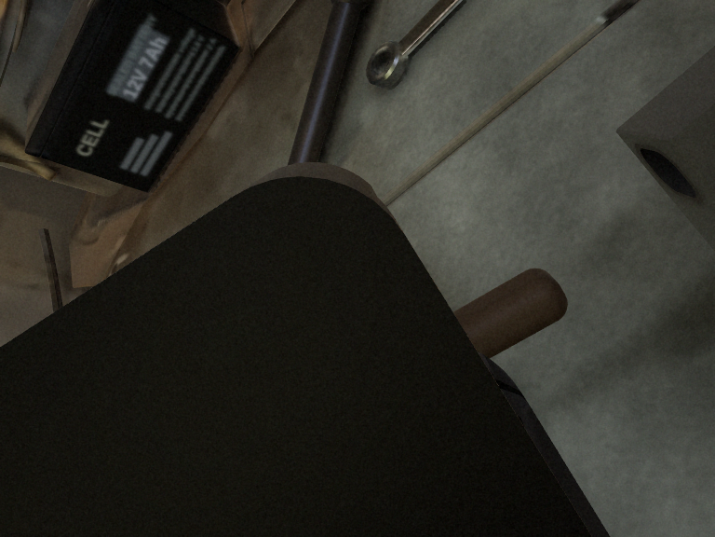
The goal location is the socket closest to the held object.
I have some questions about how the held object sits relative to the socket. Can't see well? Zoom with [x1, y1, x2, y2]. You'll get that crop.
[375, 110, 715, 450]
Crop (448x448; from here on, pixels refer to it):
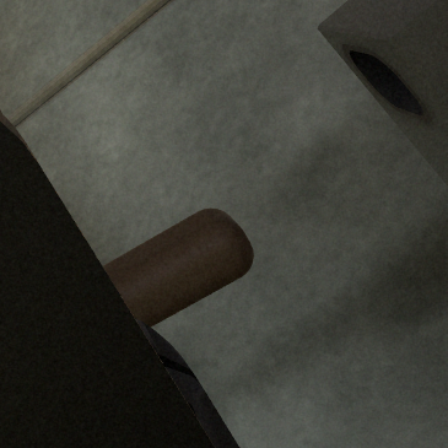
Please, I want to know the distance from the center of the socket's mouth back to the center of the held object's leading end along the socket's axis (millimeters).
30 mm
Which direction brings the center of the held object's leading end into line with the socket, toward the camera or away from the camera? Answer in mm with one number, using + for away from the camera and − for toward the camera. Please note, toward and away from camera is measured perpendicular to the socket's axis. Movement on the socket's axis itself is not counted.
2
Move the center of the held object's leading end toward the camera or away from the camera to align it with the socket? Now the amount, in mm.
Away, 2 mm
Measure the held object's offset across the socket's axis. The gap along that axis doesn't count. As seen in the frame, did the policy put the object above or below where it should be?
Below
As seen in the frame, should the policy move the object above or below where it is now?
Above
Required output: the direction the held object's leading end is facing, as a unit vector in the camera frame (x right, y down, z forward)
[0.84, -0.51, -0.17]
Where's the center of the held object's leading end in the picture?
(241, 230)
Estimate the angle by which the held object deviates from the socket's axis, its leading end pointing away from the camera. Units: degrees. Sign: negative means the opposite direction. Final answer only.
4.8
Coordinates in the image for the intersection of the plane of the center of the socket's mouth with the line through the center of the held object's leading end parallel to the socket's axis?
(405, 99)
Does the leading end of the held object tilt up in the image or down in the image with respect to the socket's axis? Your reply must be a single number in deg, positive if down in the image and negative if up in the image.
9.6
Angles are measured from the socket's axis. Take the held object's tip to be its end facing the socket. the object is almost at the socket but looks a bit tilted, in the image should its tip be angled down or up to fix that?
its tip should be angled up.
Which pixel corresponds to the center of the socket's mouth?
(384, 82)
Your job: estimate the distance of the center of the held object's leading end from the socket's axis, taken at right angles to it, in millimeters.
4 mm
